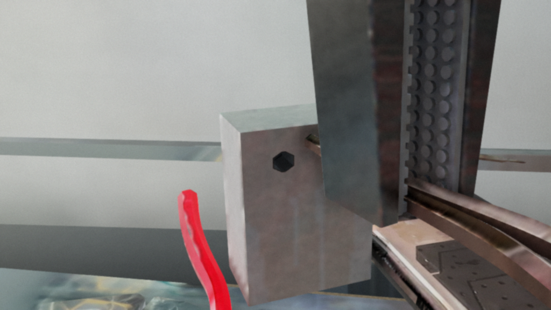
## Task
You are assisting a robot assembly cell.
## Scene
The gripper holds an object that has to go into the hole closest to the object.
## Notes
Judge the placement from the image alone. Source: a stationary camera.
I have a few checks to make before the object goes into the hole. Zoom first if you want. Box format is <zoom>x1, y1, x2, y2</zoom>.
<zoom>240, 90, 360, 210</zoom>
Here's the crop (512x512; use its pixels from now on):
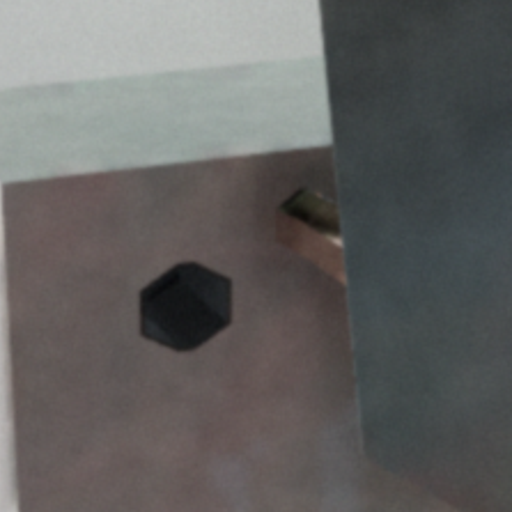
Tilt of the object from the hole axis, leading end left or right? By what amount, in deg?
left, 7 degrees
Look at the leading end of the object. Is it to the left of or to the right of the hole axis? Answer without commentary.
right
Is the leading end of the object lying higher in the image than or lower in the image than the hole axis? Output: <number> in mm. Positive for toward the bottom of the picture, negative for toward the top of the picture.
-6.6
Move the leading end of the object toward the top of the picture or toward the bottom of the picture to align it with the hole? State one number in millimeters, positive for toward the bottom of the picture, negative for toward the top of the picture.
6.6
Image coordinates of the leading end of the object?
(302, 220)
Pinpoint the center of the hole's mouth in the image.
(186, 307)
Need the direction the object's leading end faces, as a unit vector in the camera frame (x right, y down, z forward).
[-0.43, -0.28, 0.86]
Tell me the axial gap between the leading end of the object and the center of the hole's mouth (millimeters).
1.5 mm
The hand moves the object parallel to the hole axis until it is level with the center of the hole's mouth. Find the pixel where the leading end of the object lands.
(295, 215)
